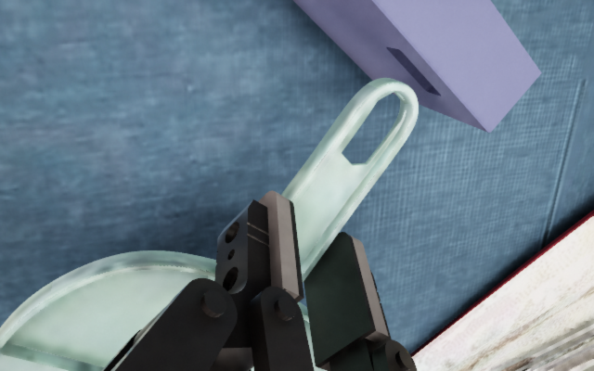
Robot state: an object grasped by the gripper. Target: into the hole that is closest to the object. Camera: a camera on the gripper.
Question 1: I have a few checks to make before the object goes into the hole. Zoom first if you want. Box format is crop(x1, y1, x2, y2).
crop(210, 0, 490, 280)
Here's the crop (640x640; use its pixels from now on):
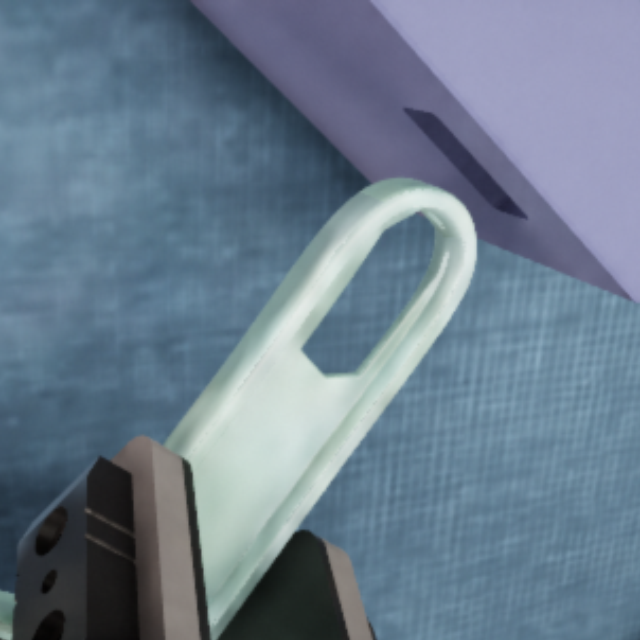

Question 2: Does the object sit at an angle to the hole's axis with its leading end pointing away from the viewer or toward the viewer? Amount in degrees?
Toward, 3°

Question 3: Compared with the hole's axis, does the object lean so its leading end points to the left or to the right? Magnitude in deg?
Left, 4°

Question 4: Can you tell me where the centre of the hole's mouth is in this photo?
[466, 164]

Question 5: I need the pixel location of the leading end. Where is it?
[444, 193]

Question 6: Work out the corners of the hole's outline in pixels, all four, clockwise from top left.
[398, 105], [435, 114], [533, 222], [494, 208]

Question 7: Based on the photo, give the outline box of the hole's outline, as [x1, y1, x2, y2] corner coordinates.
[398, 105, 533, 222]

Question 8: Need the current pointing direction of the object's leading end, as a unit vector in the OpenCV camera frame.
[0.57, -0.81, -0.15]
